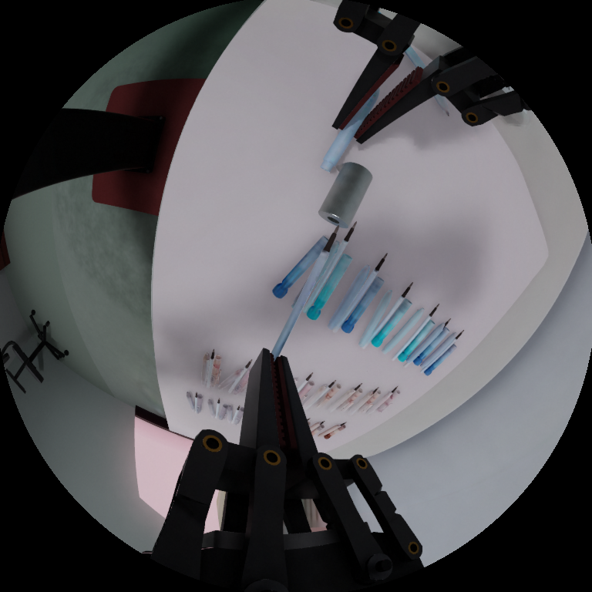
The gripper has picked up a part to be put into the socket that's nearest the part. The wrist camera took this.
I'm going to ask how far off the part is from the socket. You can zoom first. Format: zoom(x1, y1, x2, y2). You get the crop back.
zoom(300, 170, 400, 270)
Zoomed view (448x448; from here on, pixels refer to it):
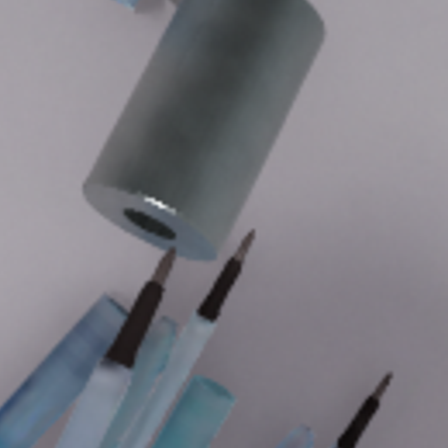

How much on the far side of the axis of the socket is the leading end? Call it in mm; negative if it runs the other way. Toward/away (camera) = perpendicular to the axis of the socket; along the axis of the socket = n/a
-1.1
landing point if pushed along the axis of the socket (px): (179, 237)

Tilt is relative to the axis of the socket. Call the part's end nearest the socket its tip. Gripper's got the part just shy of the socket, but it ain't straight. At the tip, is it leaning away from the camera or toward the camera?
Away
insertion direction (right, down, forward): [0.45, -0.88, -0.15]
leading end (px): (174, 246)
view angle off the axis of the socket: 75 deg
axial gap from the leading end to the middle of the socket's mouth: 1.7 mm
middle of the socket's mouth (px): (149, 224)
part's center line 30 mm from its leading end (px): (89, 422)

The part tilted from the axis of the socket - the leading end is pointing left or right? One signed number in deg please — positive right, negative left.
-1
